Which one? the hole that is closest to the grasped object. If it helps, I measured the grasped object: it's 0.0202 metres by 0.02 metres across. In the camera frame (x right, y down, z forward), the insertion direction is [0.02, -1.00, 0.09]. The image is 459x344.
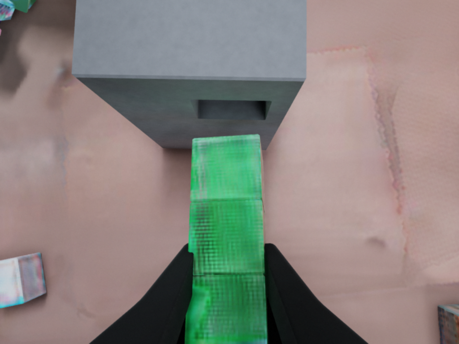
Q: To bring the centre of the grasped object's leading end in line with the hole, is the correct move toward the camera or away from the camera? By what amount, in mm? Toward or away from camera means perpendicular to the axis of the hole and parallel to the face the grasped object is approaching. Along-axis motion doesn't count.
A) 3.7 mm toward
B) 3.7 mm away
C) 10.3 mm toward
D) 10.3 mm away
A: C

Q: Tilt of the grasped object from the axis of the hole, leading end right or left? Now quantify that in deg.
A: left, 1 degree

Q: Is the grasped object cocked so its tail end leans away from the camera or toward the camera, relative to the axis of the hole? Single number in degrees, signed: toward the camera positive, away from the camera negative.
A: +16

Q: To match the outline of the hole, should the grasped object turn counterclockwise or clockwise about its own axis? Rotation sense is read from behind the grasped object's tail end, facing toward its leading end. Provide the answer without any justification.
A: clockwise

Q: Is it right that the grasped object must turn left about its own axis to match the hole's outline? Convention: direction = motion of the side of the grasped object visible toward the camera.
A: no

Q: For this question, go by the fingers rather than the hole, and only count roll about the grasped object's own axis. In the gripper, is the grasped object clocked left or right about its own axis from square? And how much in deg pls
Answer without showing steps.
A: left, 7 degrees

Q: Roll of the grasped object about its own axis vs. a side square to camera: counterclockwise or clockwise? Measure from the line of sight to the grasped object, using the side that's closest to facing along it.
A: counterclockwise
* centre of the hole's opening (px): (231, 110)
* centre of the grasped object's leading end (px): (229, 149)
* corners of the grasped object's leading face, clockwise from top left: (192, 137), (259, 133), (262, 159), (205, 163)
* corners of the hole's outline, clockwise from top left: (189, 99), (272, 100), (265, 120), (197, 118)
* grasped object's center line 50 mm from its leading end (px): (230, 316)
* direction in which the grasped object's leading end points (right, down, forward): [0.00, -0.93, 0.36]
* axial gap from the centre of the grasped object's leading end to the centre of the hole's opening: 10.0 mm
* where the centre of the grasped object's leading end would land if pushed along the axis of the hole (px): (230, 118)
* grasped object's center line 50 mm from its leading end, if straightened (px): (226, 309)
